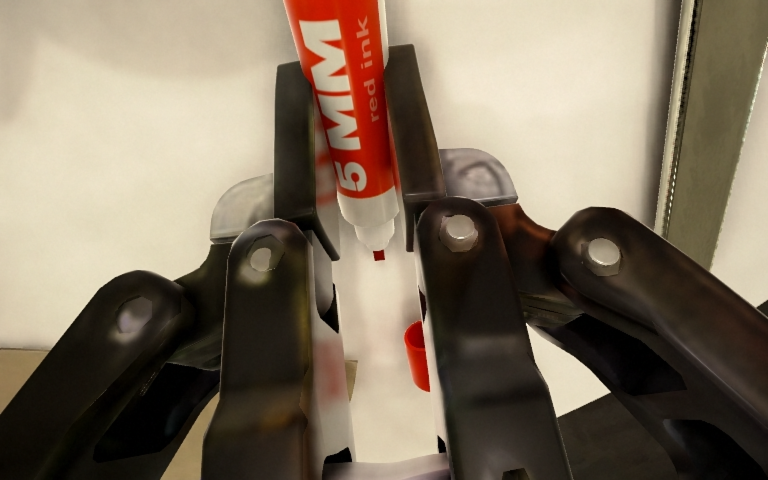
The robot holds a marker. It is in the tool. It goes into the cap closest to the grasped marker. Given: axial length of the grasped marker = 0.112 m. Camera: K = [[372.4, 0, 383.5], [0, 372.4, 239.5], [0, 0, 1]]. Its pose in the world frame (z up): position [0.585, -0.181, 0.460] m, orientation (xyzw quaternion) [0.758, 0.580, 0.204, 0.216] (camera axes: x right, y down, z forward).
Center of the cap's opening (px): (423,334)
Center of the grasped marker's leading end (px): (379,256)
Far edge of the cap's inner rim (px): (419,322)
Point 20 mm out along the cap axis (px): (412,296)
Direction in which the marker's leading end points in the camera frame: [0.10, 0.67, 0.73]
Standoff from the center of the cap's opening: 40 mm
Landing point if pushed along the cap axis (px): (406,338)
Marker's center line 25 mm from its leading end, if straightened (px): (356,187)
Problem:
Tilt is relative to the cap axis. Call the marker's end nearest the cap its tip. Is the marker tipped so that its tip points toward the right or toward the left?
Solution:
Its tip points toward the left.
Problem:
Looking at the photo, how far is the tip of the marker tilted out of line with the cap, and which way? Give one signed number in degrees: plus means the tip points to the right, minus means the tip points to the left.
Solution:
-5.7°
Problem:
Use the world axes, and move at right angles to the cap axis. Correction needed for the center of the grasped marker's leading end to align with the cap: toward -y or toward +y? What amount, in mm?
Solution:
6 mm +y
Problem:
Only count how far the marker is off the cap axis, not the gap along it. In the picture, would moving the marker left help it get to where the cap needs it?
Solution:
No
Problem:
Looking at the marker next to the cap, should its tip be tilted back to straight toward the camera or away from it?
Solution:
Its tip should be tilted back toward the camera.
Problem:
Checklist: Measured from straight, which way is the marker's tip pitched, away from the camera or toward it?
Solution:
The tip is pitched 13.4° away from the camera.
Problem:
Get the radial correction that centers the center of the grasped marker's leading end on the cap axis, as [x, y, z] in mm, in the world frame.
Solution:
[0.0, 6.4, 0.0]
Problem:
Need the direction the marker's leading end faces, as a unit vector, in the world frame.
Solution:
[0.97, -0.12, -0.22]
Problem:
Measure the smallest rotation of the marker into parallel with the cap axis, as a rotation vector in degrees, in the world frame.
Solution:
[0, -13, 7]
